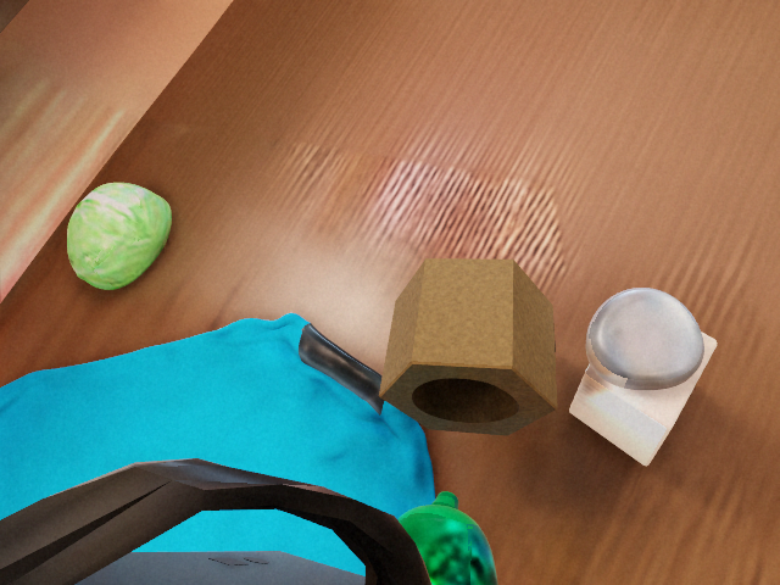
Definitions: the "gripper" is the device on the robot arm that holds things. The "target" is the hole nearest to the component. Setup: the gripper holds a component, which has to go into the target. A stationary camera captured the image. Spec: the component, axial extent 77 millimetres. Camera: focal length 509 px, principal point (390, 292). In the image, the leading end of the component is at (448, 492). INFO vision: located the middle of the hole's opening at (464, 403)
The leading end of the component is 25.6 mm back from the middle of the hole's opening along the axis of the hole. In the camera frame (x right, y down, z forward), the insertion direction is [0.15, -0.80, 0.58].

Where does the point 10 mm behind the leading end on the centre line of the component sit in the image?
(442, 537)
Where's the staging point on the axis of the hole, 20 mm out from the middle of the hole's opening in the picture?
(459, 476)
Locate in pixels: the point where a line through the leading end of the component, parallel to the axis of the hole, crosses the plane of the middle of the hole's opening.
(455, 395)
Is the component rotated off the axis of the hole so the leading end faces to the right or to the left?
Right
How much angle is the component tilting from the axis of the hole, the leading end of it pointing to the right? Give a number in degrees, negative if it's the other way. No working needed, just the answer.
+2.8
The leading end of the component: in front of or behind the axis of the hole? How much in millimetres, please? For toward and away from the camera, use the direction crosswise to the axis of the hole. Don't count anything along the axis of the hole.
4 mm in front
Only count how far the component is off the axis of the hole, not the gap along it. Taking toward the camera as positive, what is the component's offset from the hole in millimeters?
4 mm
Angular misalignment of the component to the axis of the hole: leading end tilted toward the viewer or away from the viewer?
Toward
